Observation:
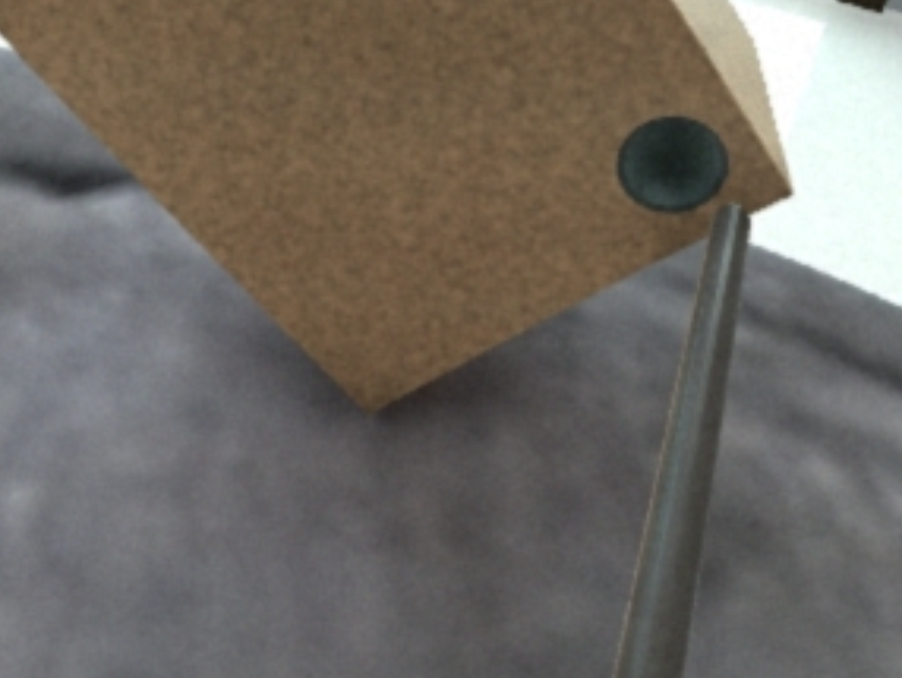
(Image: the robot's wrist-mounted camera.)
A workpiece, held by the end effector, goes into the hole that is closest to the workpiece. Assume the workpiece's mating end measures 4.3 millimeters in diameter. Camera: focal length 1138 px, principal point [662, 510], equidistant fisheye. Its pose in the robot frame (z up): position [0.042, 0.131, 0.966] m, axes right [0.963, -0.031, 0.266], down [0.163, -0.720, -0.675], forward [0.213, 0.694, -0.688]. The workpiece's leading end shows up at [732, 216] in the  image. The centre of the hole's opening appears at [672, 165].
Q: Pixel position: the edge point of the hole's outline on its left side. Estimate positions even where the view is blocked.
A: [625, 171]

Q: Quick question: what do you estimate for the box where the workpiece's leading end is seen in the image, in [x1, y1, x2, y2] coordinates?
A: [712, 199, 752, 233]

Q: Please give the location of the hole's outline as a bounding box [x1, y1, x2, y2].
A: [625, 124, 719, 205]

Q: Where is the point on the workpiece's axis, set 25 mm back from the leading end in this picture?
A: [704, 370]

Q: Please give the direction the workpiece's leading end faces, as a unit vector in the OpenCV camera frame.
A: [0.14, -0.71, 0.69]

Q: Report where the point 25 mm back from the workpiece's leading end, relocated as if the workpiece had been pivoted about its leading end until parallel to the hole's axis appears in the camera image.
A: [756, 372]

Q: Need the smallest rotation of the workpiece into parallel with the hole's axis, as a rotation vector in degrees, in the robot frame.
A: [-3, 0, 9]

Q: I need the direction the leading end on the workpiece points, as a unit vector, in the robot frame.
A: [0.16, 0.99, 0.05]

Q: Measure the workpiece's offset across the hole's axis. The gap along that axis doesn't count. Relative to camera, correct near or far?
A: Near

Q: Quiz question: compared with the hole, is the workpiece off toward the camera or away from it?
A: Away from it

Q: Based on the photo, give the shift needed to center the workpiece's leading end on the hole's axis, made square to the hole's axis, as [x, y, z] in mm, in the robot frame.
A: [-6.4, 0.0, 1.4]

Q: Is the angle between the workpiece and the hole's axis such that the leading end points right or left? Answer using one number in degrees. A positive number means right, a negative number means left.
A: 10

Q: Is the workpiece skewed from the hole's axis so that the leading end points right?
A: yes
